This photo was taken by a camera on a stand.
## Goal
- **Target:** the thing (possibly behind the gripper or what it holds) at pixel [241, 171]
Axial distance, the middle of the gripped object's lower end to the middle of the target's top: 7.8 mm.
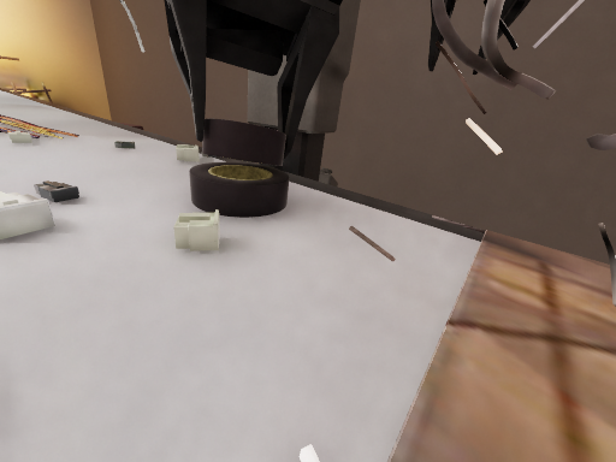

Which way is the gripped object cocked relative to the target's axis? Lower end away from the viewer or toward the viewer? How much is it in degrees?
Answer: Toward, 10°
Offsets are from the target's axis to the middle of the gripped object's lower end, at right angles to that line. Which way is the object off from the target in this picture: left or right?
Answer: right
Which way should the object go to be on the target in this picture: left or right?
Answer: left
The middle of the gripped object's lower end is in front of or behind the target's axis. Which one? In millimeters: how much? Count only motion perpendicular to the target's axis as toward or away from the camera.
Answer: Can't tell exactly from this view: somewhere between 14.0 mm in front and 0.0 mm. A closer look or another angle would help.
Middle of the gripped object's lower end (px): (243, 160)
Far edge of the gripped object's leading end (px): (243, 159)
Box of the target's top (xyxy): [188, 161, 289, 185]
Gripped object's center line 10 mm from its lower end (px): (245, 143)
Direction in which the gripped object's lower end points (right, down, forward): [-0.15, 0.96, 0.23]
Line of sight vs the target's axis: 77°
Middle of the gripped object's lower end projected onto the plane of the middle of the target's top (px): (243, 173)
